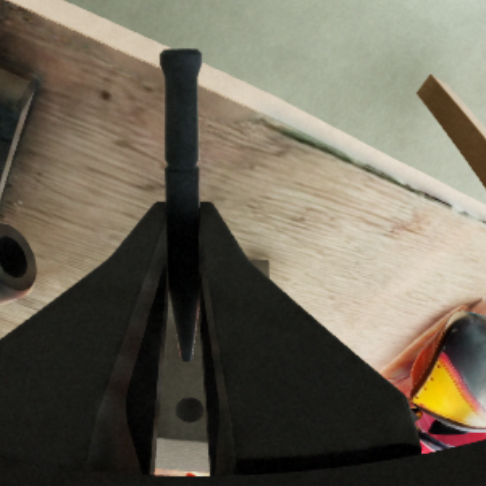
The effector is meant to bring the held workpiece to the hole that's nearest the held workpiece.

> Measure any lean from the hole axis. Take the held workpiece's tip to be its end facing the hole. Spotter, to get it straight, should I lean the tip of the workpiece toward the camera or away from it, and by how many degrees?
Away from the camera, 20.9°
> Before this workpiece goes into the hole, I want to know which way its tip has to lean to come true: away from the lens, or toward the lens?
Away from the lens
